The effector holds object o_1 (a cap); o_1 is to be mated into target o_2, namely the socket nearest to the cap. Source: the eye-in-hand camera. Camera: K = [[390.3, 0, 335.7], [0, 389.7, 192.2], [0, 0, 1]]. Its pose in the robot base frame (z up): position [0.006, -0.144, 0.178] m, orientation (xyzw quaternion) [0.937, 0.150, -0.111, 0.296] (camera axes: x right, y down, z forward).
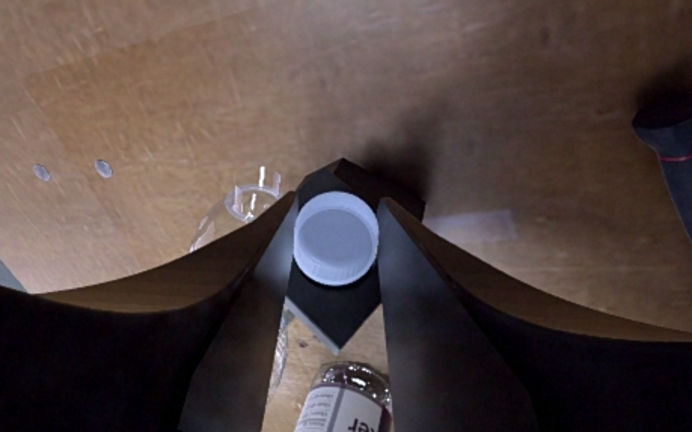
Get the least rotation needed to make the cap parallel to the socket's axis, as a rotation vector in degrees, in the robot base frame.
[0, 0, 0]

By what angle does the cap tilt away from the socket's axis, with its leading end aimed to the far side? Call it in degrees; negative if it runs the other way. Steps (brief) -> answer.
Leading end at (334, 243)
10 mm back along its center line: (336, 232)
If it were straight, that would be at (336, 231)
The difference has a component of 0.2 px to the near side
At about 2.99 px/mm, that's 0.2 / 2.99 = 0.1 mm
Its tail end leans asin(0.1 / 10) = 1° that way, so its leading end points to the far side
Answer: +1

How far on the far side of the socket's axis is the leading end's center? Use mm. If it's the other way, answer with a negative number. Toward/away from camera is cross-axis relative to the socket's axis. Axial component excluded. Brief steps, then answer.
Leading end at (334, 243), socket at (335, 250)
Gap along the axis ≈ 12.8 mm
Pushed straight in, it lands at (332, 256)
Its miss has a component of 6.5 px to the near side
Scale that way ≈ 2.63 px/mm
Offset = 6.5 / 2.63 = 2.5 mm
Answer: -2.5

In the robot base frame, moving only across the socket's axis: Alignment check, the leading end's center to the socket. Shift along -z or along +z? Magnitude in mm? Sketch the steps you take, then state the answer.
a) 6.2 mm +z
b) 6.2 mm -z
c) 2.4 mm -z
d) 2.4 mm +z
Move right ≈ 0.8 mm, along [0.98, 0.09, -0.19]
Move to the far side ≈ 2.5 mm, along [-0.21, 0.43, -0.88]
z: 0.8 × -0.19 + 2.5 × -0.88 = -2.4 mm
Answer: c

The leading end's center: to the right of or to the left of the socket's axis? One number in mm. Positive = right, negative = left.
-0.8
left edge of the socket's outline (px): (295, 242)
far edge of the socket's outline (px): (342, 213)
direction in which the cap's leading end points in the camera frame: [-0.07, 0.46, 0.88]
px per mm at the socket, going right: 2.7
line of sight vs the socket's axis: 20°
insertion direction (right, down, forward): [-0.06, 0.47, 0.88]
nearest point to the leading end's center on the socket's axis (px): (338, 236)
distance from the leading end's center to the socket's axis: 2.6 mm
